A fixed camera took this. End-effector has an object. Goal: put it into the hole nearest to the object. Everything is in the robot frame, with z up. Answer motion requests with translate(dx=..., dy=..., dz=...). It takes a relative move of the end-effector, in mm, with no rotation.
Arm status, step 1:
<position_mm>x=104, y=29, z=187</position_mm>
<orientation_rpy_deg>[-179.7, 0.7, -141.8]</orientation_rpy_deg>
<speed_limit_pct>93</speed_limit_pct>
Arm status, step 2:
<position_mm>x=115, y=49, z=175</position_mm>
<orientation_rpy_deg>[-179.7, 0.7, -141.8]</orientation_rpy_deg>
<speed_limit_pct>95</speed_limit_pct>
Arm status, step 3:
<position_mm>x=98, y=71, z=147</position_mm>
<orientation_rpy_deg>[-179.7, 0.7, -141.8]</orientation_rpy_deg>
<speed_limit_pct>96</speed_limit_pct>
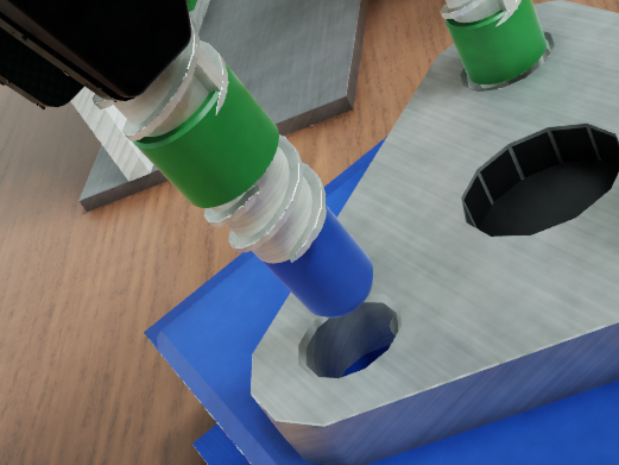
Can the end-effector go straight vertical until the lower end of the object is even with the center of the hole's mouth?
translate(dx=0, dy=0, dz=-10)
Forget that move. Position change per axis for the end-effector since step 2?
x=-17, y=22, z=-28
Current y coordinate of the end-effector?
71
